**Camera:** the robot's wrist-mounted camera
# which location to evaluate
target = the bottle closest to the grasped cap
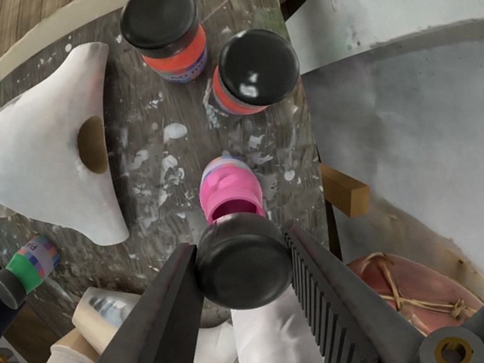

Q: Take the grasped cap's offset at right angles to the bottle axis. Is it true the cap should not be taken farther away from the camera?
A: Yes
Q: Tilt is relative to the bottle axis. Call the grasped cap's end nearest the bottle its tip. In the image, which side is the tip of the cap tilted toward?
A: Right
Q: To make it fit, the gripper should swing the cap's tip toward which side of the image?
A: Left
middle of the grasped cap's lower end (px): (241, 251)
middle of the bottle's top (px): (237, 224)
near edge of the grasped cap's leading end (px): (233, 212)
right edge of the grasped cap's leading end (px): (284, 242)
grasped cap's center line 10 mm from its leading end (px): (243, 266)
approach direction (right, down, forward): [-0.12, -0.27, 0.96]
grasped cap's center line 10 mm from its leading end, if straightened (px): (245, 265)
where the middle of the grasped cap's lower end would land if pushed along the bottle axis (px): (237, 230)
